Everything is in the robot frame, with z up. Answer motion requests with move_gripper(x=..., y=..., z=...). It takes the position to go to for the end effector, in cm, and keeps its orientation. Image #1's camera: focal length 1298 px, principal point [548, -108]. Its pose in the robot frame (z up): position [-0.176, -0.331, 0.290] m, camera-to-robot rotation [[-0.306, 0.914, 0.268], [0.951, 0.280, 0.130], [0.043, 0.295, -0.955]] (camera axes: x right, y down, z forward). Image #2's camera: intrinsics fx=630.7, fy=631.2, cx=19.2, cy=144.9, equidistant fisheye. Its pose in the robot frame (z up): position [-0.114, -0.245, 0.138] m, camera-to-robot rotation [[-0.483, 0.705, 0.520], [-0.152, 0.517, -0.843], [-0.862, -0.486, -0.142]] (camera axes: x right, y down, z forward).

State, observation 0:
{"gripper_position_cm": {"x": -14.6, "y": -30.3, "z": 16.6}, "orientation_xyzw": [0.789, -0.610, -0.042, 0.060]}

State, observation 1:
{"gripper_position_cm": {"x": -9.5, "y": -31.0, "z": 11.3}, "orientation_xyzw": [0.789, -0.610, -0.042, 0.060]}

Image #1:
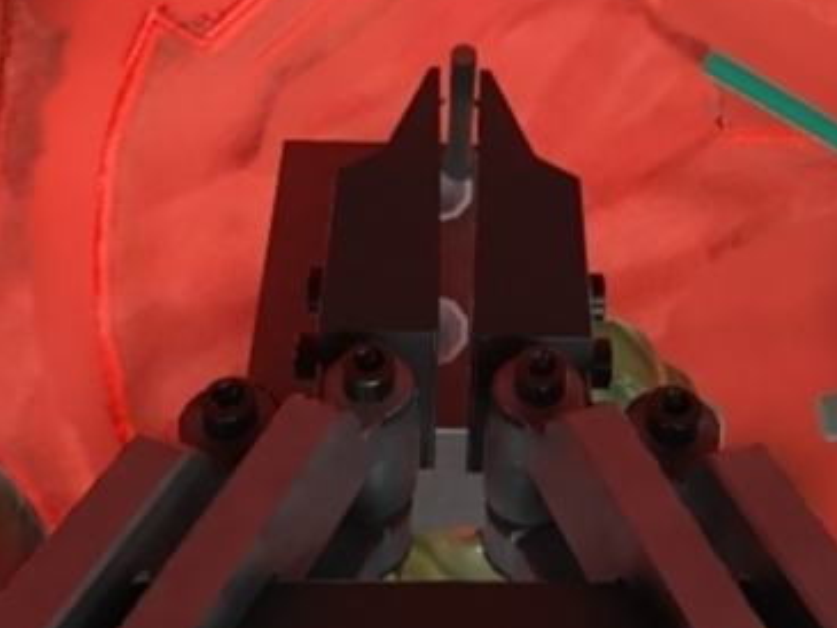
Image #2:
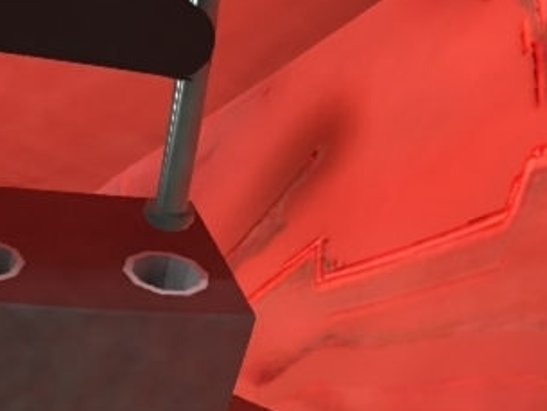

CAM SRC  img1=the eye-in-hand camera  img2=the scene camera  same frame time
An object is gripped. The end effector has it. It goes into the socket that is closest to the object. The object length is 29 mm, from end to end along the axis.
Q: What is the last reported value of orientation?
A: [0.789, -0.610, -0.042, 0.060]
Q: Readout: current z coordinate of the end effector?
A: 11.3
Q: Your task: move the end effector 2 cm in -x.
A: move_gripper(x=-11.5, y=-31.0, z=11.3)
